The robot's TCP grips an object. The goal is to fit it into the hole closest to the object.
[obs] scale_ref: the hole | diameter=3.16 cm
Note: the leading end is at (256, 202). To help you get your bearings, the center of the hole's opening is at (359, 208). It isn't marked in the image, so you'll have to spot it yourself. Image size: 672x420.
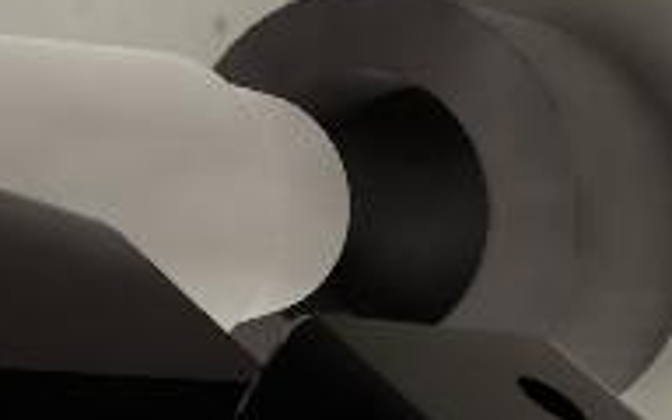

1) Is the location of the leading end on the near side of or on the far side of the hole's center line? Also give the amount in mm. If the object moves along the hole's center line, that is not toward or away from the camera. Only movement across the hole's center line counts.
far side, 5.8 mm
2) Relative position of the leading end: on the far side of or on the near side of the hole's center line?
far side
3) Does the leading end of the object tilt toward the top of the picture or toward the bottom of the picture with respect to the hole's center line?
up
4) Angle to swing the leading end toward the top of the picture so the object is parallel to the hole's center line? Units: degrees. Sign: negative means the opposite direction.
-3
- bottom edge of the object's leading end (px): (250, 312)
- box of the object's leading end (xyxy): [163, 93, 353, 312]
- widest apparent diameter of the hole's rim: 280 px
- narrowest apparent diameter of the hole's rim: 249 px
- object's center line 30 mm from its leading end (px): (109, 204)
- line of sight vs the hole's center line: 27°
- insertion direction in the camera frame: [0.60, 0.19, 0.78]
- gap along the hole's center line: 13.5 mm
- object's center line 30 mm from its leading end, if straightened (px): (109, 187)
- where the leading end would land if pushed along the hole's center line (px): (313, 207)
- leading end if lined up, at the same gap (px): (303, 203)
